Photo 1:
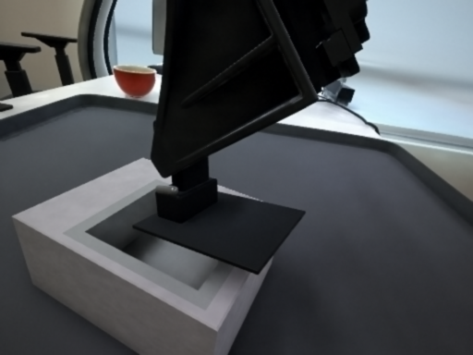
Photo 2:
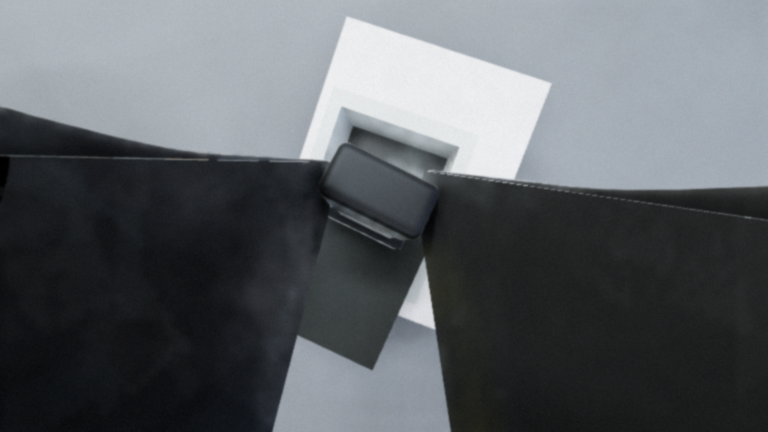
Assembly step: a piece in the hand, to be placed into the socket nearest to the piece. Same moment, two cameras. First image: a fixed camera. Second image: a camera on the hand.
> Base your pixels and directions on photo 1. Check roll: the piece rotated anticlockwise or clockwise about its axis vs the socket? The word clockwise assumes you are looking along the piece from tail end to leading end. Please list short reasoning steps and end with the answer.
Across its leading end, its midline runs from [173, 206] to [286, 238]
Matched to the socket, that would run from [169, 209] to [288, 235]
So it's rolled about 6° clockwise
Final answer: clockwise

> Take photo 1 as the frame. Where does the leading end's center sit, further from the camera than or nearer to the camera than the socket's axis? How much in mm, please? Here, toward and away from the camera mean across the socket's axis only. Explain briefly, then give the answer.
Leading end at [223, 220], socket at [174, 226]
Gap along the axis ≈ 18.3 mm
Pushed straight in, it lands at [219, 246]
Its miss has a component of 17.7 px nearer to the camera
Scale that way ≈ 1.15 px/mm
Offset = 17.7 / 1.15 = 15.4 mm
Final answer: 15.4 mm nearer

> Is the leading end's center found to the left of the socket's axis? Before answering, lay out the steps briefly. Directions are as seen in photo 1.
Leading end at [223, 220], socket at [174, 226]
Gap along the axis ≈ 18.3 mm
Pushed straight in, it lands at [219, 246]
Its miss has a component of 47.1 px to the right
Scale that way ≈ 1.73 px/mm
Offset = 47.1 / 1.73 = 27.2 mm
Final answer: no

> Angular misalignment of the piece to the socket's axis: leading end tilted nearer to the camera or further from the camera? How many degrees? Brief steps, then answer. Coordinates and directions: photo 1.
Leading end at [223, 220]
30 mm back along its center line: [222, 166]
If it were straight, that would be at [230, 171]
The difference has a component of 4.8 px further from the camera
At about 0.93 px/mm, that's 4.8 / 0.93 = 5.2 mm
Its tail end leans asin(5.2 / 30) = 10° that way, so its leading end points nearer to the camera
Final answer: 10° nearer
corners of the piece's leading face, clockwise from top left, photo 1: [132, 228], [204, 190], [305, 214], [258, 275]
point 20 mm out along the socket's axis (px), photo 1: [175, 198]
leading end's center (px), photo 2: [346, 261]
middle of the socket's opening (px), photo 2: [375, 196]
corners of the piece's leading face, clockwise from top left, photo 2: [323, 162], [440, 220], [372, 369], [243, 308]
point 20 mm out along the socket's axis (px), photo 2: [370, 194]
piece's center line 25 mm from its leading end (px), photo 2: [342, 267]
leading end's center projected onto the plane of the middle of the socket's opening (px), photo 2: [354, 253]

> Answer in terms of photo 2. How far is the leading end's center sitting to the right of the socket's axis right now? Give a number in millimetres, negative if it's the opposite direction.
-10.7

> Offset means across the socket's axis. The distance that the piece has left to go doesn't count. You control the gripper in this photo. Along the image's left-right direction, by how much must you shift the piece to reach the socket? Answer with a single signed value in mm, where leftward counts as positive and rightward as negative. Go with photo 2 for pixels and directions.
-10.7 mm

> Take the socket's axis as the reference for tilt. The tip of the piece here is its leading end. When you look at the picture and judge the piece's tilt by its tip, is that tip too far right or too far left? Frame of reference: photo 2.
The tip is too far left.
